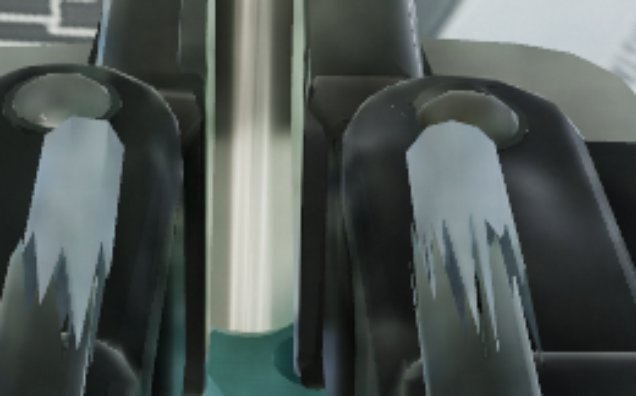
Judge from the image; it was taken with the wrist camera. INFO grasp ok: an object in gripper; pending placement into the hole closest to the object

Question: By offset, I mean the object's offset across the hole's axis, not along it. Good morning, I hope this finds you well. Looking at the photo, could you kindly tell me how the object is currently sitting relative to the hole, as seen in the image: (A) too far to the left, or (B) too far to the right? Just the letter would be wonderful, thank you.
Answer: A
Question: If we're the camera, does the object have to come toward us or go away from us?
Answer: toward us
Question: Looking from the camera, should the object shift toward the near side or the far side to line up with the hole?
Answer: Near side
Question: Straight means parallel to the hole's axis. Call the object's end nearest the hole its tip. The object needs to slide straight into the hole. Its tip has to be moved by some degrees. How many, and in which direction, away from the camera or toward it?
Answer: 6 degrees, away from the camera.
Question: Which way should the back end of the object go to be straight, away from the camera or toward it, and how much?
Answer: Toward the camera, 6 degrees.
